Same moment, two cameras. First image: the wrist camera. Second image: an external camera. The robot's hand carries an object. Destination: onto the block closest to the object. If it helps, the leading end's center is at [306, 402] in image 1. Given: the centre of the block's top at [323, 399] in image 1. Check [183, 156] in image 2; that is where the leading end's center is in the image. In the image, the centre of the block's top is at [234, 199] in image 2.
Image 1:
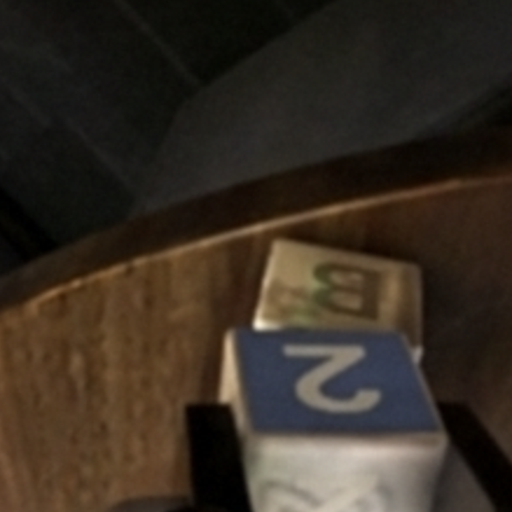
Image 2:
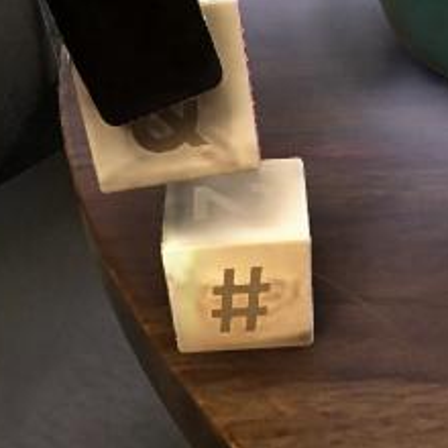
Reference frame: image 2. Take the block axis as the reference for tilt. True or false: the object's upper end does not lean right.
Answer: true
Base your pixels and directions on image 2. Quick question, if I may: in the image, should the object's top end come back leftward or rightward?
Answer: It should come back 3° rightward.
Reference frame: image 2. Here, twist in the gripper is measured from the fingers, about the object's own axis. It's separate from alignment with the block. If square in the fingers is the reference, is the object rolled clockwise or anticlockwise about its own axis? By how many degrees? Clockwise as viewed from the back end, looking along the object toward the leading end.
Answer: 1° clockwise
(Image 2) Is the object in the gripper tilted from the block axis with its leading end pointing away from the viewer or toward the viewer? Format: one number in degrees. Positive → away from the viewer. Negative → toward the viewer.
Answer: -13
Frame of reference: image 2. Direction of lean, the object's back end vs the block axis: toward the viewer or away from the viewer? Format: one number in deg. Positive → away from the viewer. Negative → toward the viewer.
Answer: 13
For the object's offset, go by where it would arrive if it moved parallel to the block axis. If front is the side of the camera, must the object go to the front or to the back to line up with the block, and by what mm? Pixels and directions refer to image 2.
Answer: To the back, 2.9 mm.
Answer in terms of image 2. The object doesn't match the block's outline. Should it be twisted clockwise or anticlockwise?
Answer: clockwise
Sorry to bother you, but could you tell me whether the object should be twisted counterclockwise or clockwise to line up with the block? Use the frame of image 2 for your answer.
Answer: Clockwise
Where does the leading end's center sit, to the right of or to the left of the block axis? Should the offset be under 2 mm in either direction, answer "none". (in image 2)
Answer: left
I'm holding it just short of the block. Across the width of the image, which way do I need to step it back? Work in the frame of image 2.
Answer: To the right.
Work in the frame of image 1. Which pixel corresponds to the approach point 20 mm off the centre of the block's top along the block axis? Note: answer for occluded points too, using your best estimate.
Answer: [314, 472]
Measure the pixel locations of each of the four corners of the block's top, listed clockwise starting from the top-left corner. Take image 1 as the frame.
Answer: [256, 318], [422, 349], [385, 474], [232, 445]
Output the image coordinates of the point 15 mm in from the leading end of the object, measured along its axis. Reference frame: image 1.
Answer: [319, 457]
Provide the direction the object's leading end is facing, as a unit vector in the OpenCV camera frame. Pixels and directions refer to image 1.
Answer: [0.00, -0.46, 0.89]
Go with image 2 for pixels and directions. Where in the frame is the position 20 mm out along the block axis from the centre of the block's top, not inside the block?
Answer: [225, 111]
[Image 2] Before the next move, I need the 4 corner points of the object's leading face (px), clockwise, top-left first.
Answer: [114, 143], [255, 122], [262, 171], [99, 196]
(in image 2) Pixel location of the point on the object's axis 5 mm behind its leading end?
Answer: [178, 131]
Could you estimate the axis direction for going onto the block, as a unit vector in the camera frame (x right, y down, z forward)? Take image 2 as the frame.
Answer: [0.06, 0.69, 0.72]
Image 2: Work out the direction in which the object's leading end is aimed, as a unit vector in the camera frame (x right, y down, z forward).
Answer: [0.14, 0.83, 0.54]
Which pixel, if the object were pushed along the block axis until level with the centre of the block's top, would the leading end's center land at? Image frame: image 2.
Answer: [191, 212]
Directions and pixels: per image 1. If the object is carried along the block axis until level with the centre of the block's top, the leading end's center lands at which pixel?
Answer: [312, 357]
